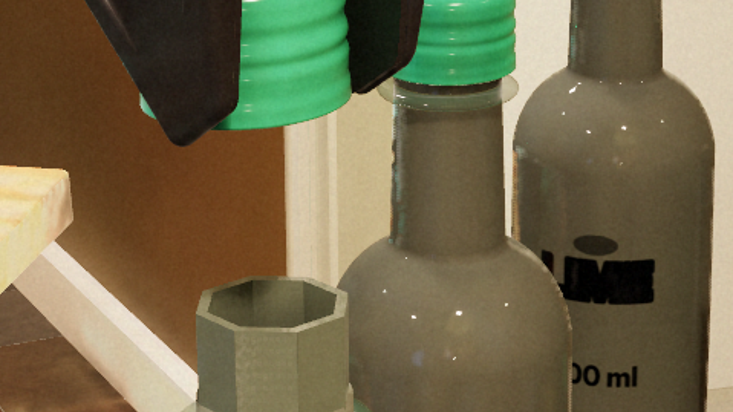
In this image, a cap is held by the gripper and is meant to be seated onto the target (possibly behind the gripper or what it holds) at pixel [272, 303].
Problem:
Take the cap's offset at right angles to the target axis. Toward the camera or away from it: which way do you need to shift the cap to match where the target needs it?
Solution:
Away

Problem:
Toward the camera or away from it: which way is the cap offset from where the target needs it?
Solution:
Toward

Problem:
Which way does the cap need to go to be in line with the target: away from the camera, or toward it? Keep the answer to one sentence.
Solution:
It needs to go away from the camera.

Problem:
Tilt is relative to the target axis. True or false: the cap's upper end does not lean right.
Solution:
true

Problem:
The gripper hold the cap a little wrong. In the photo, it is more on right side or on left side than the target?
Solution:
Left side

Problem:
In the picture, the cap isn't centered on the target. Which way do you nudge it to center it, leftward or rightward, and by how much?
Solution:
Rightward, 2.7 mm
